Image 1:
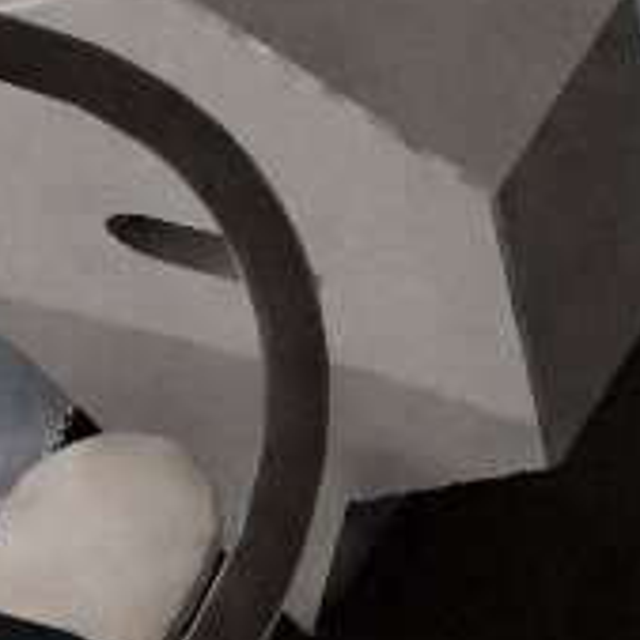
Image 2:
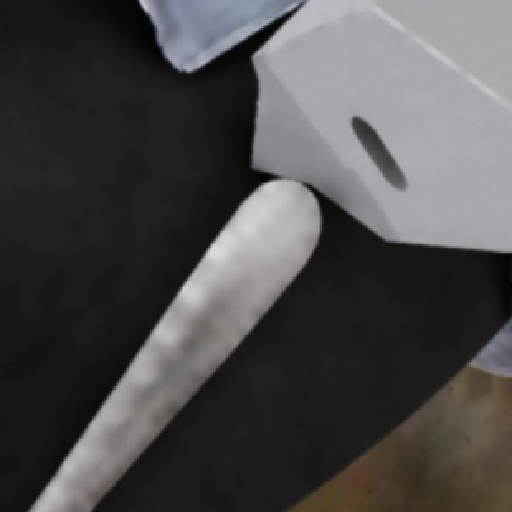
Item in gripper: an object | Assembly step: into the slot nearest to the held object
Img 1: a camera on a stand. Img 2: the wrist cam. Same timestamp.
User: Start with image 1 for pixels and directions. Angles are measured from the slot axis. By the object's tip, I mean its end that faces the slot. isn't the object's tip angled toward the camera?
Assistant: yes

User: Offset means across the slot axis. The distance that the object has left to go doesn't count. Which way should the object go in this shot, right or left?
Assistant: It should go left.

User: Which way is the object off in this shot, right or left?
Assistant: It's off to the right.

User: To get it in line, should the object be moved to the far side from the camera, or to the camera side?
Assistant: To the camera side, 11 mm.

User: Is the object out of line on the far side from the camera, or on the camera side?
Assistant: On the far side from the camera, 11 mm.

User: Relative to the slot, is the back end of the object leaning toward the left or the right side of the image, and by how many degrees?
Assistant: Toward the right side, 6 degrees

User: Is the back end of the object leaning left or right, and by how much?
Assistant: Right, 6°
